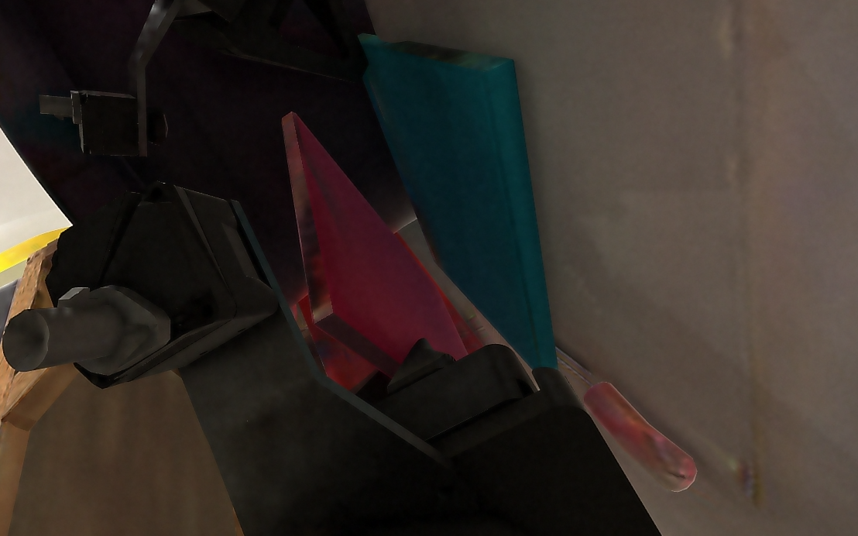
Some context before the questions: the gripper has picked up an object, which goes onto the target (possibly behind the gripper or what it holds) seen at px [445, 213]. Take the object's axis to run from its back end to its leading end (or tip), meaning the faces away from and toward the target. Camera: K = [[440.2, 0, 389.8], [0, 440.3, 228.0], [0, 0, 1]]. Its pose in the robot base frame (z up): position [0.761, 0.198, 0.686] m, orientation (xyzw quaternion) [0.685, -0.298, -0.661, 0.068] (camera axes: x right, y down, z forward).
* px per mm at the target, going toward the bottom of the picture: 1.6
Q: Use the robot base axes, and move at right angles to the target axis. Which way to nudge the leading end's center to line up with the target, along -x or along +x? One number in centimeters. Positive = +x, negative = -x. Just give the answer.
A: -0.3
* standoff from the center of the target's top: 4.3 cm
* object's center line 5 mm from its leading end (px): (404, 295)
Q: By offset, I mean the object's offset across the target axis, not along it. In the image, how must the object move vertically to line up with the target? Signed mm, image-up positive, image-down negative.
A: +30 mm
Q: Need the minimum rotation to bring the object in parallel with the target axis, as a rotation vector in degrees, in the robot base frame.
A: [2, 14, 0]
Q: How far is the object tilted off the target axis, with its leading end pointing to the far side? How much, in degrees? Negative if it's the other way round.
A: -14.1
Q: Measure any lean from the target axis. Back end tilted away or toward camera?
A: away
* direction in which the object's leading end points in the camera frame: [0.85, -0.52, -0.13]
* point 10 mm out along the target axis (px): (432, 221)
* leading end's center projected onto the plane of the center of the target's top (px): (474, 254)
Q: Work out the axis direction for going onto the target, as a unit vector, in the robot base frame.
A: [0.00, 0.00, -1.00]
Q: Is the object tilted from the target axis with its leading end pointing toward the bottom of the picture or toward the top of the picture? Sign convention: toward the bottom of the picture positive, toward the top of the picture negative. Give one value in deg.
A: -1.0
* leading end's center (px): (412, 291)
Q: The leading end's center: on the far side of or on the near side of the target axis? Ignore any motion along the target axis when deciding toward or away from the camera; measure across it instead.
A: near side
